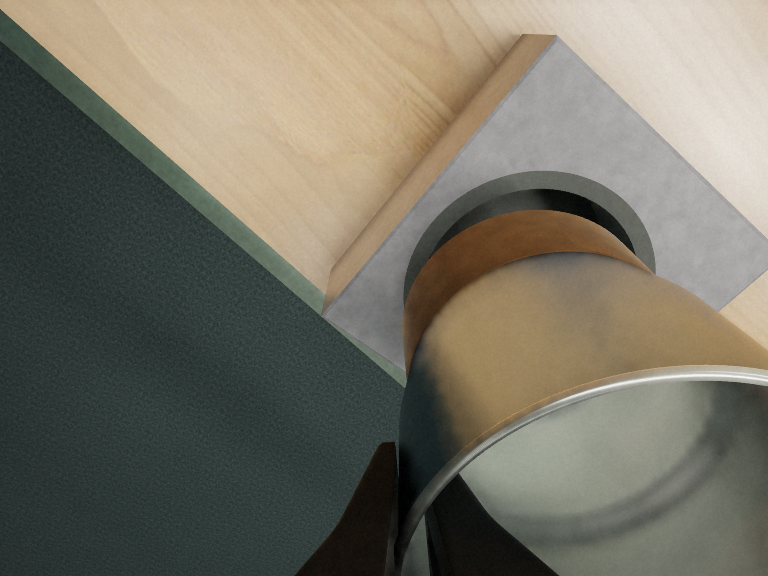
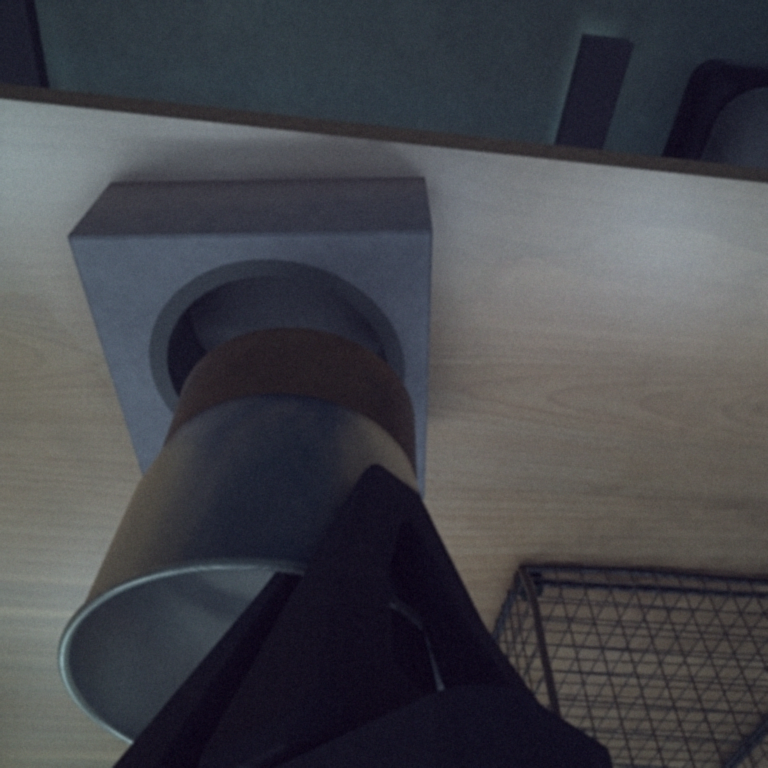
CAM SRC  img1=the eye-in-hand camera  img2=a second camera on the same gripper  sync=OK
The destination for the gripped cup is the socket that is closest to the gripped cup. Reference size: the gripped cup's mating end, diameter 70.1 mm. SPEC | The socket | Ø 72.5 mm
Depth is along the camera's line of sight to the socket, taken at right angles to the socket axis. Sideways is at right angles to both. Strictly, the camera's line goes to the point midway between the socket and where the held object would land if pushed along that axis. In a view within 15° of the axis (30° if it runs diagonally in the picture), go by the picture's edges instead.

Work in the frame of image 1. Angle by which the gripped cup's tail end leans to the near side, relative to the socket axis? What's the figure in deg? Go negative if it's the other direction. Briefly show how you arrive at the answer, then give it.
If it were straight, the gripped cup would be seen about 32° from end-on
It's seen about 32° from end-on
Its tail end leans 32 - 32 = 0°
Final answer: 0
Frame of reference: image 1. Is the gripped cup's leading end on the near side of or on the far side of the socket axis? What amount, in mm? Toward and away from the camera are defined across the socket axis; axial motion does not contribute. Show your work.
Image 1: leading end at [522, 325], socket at [528, 295]
Image 2: leading end at [298, 424], socket at [278, 373]
Let g be the gap along the axis, d the offset away from image 1's camera, and s the offset to the right in image 1
s ≈ -5.7 mm
In image 1 it looks 7.0 mm out along the axis: 0.49 g + 0.87 d + 0.03 s = 7.0
In image 2 it looks 13.7 mm out along the axis: 0.61 g - 0.11 d + 0.79 s = 13.7
Solving: g = 28.4 mm, d = -7.8 mm
Final answer: 7.8 mm to the near side
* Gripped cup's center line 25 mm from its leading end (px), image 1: [546, 375]
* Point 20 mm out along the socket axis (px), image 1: [544, 323]
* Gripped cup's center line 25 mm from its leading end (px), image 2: [289, 484]
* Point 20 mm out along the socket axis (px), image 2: [271, 412]
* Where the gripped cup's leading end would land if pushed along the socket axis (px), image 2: [306, 367]
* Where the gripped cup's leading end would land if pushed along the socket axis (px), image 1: [503, 284]
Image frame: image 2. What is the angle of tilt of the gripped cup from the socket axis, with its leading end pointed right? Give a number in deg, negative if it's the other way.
0
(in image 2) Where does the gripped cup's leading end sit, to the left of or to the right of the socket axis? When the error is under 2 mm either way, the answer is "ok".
Right
